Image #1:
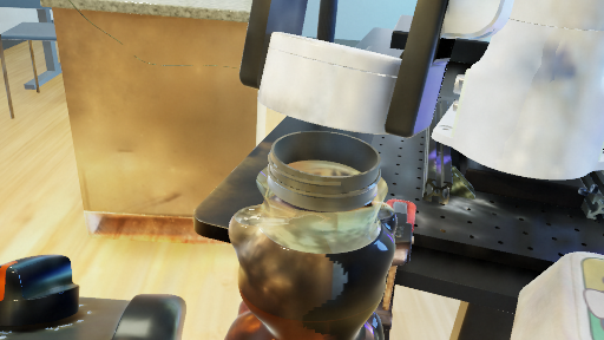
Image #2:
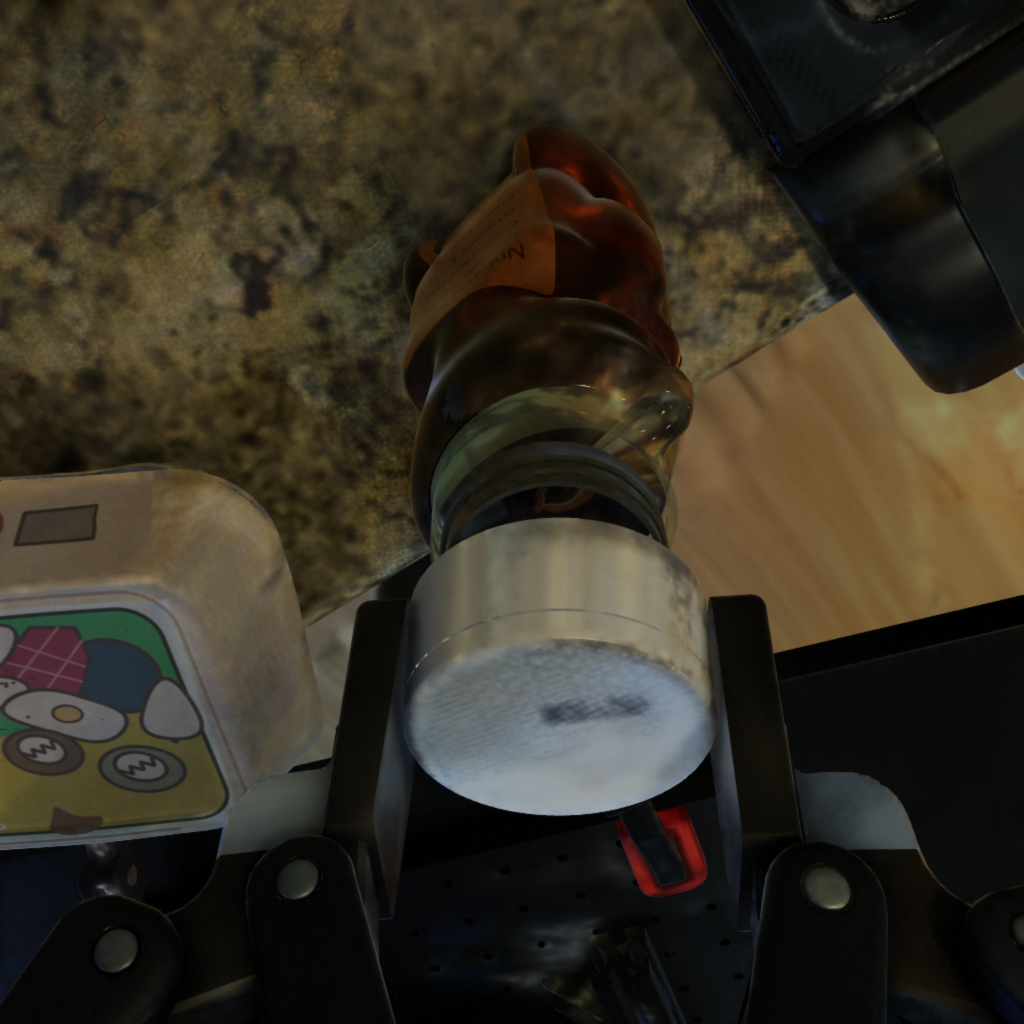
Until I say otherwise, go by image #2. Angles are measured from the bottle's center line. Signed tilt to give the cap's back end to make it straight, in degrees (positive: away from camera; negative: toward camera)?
-12°
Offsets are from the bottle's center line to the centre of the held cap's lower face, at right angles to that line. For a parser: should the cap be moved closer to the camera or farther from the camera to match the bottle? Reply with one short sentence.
It should be moved farther from the camera.
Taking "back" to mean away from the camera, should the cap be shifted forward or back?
back
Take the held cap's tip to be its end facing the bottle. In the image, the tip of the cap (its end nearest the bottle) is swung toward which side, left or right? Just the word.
right
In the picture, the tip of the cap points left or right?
right
